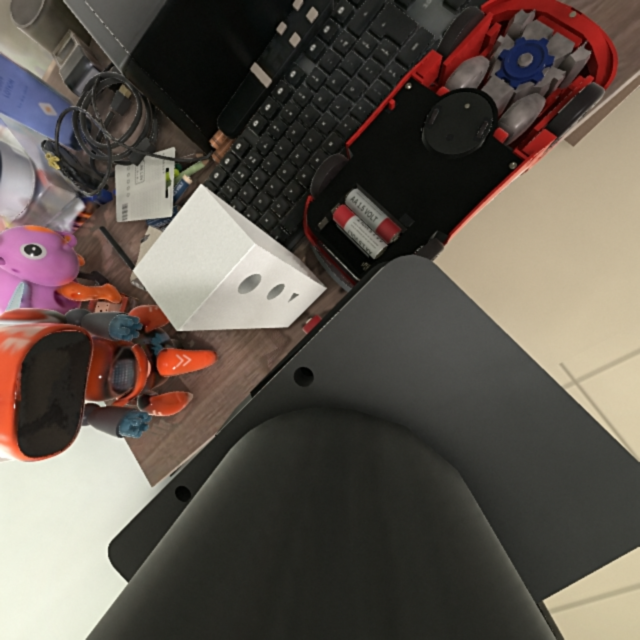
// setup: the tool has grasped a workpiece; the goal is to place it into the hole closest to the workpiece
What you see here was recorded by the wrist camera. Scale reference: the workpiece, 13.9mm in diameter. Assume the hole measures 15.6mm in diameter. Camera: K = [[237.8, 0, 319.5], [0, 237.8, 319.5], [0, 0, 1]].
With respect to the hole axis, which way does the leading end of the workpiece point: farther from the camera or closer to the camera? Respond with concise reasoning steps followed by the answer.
If it were straight, the workpiece would be seen about 77° from end-on
It's seen about 84° from end-on
Its back end leans 84 - 77 = 7° farther from the camera, so its leading end points closer to the camera
=> Closer
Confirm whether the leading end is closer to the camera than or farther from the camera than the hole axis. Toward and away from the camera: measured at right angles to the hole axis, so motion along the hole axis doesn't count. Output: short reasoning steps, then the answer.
Leading end at (308, 320), hole at (275, 291)
Gap along the axis ≈ 31.8 mm
Pushed straight in, it lands at (278, 286)
Its miss has a component of 2.1 px closer to the camera
Scale that way ≈ 0.58 px/mm
Offset = 2.1 / 0.58 = 3.6 mm
=> Closer
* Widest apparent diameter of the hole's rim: 22 px
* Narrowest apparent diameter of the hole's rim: 9 px
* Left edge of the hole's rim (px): (267, 299)
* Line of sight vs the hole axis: 67°
